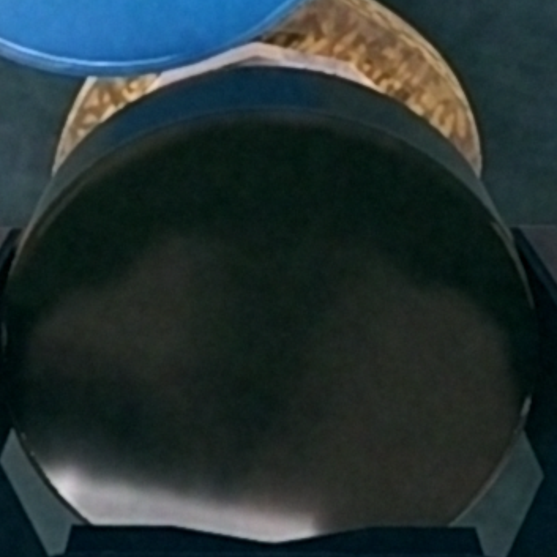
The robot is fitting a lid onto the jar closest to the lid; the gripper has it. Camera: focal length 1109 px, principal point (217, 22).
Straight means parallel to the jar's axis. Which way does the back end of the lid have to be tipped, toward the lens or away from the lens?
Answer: Toward the lens
